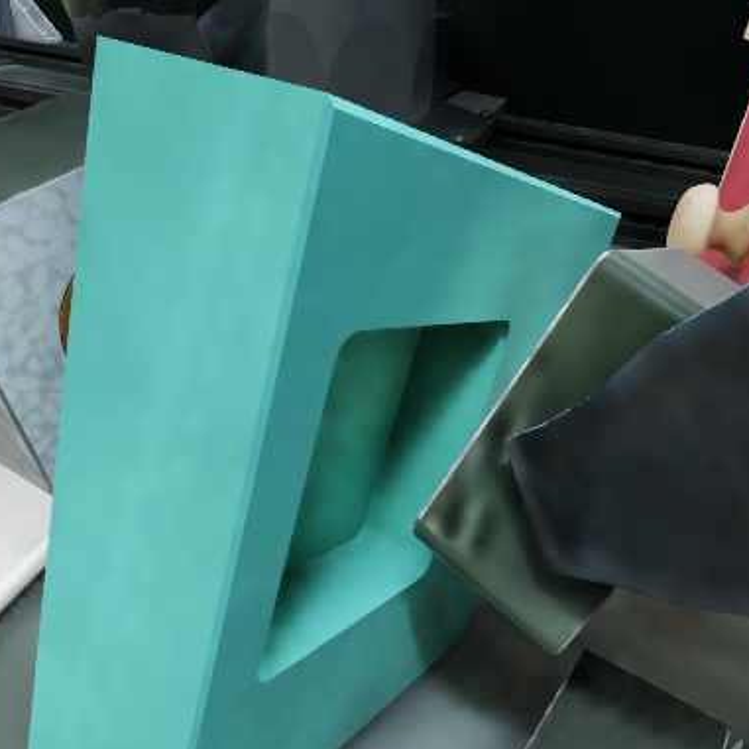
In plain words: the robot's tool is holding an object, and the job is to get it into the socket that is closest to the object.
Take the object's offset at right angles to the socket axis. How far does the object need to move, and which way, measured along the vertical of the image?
18.8 mm toward the bottom
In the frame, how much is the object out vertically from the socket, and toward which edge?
18.8 mm, toward the top edge
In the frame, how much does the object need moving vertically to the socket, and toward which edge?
18.8 mm, toward the bottom edge
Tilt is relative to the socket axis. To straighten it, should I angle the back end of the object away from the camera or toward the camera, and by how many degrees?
Toward the camera, 7 degrees
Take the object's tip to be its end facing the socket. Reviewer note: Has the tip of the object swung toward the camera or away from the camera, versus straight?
The tip has swung 7° toward the camera.
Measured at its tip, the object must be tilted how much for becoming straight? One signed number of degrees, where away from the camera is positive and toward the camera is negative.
+7°
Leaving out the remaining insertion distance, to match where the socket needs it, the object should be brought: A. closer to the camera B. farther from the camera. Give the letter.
A
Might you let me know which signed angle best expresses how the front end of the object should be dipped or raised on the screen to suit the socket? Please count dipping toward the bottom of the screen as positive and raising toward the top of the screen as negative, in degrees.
+12°
